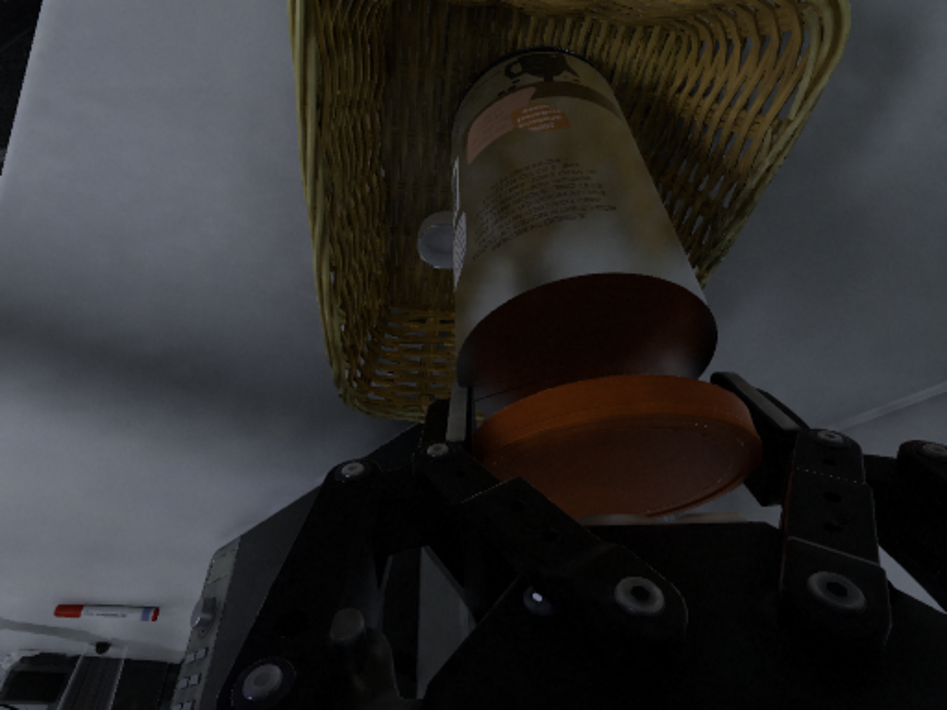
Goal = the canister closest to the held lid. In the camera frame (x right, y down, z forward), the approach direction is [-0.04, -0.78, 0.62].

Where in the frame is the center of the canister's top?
(583, 368)
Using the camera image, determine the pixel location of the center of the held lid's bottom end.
(602, 449)
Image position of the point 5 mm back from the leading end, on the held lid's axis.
(605, 466)
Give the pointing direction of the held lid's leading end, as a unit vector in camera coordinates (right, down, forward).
[-0.03, -0.81, 0.59]
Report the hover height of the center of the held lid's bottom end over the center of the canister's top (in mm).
19.6 mm
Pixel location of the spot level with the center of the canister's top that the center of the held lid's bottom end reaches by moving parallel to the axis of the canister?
(590, 391)
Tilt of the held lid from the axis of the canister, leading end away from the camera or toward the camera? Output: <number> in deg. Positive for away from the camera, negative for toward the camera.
-3
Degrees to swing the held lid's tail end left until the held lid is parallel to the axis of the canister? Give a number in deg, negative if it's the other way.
-1
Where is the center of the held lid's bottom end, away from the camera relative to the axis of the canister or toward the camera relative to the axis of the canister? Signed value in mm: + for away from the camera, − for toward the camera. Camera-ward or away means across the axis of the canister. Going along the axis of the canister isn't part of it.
12.6
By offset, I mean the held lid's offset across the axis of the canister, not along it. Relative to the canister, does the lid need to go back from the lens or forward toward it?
Forward toward the lens, 12.6 mm.
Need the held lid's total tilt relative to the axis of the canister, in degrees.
3°
